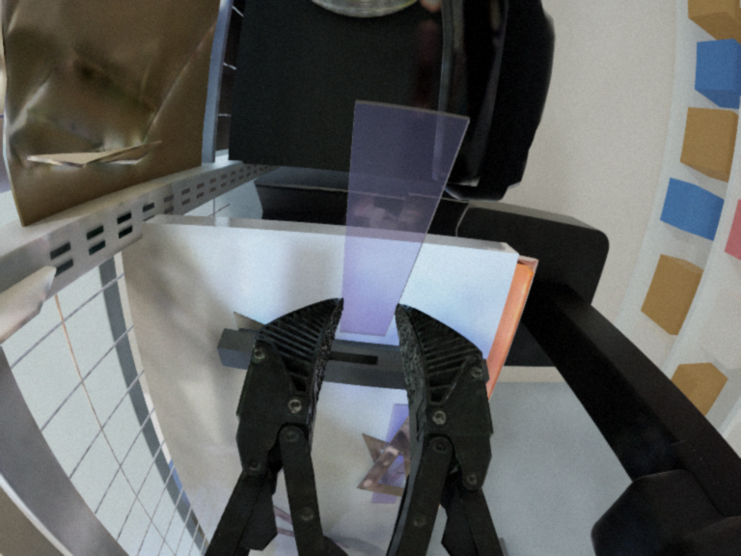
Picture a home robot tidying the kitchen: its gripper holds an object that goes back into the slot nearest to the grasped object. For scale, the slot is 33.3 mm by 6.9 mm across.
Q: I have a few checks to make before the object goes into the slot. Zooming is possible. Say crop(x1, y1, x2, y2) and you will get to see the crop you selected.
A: crop(220, 170, 450, 400)
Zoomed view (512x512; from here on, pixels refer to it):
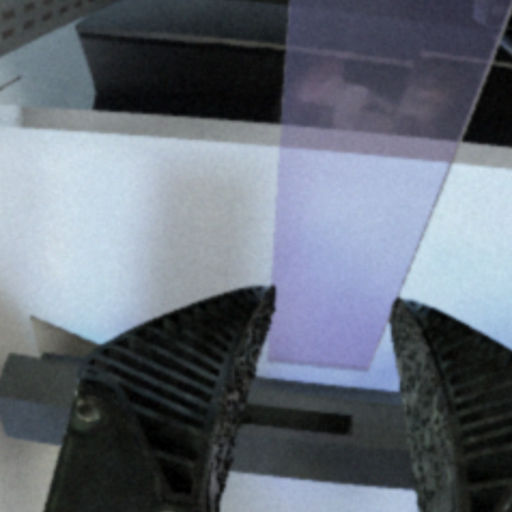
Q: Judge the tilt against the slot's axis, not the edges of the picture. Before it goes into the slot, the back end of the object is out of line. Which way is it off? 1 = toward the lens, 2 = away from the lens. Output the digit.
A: 1
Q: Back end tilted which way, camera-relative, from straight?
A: Toward the camera.
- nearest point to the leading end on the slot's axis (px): (296, 396)
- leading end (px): (317, 364)
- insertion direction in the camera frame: [-0.14, 0.73, 0.67]
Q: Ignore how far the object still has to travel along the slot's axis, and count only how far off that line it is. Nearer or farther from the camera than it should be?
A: farther
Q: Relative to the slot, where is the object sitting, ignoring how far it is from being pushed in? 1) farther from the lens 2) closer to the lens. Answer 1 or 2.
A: 1
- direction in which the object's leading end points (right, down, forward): [-0.10, 0.47, 0.88]
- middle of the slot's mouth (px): (292, 419)
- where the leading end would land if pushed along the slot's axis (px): (313, 387)
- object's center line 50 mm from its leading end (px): (334, 290)
